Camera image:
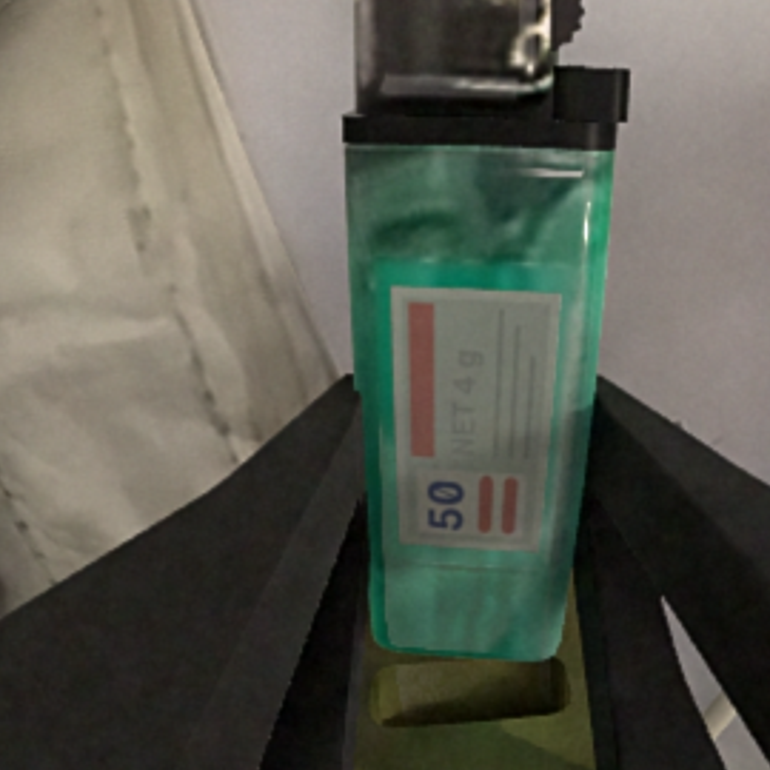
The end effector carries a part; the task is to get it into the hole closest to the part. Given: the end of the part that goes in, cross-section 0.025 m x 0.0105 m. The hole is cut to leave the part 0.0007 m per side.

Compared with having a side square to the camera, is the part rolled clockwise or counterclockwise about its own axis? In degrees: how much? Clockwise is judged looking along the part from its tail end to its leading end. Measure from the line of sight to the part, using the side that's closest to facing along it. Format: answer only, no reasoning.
3 degrees clockwise
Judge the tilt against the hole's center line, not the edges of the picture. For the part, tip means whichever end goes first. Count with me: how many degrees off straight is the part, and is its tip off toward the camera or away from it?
6 degrees, away from the camera.
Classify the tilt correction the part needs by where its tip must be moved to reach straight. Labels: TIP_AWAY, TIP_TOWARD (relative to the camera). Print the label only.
TIP_TOWARD
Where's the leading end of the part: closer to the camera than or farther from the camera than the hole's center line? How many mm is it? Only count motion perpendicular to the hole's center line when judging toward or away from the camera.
7 mm farther
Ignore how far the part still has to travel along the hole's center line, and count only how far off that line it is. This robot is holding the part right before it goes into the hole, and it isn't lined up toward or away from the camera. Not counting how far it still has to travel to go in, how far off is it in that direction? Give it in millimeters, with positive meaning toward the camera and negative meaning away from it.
-7 mm
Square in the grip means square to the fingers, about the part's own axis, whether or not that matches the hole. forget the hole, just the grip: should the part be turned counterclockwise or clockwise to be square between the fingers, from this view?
counterclockwise
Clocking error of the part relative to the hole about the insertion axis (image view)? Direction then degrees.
CW 8 deg
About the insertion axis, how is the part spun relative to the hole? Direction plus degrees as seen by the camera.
CW 8°
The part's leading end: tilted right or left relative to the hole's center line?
left
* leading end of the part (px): (466, 631)
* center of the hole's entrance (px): (469, 690)
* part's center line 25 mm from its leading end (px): (471, 482)
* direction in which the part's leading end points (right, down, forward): [0.00, 0.91, 0.41]
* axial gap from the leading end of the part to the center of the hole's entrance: 5 mm
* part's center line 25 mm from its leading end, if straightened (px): (454, 472)
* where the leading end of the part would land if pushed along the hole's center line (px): (468, 656)
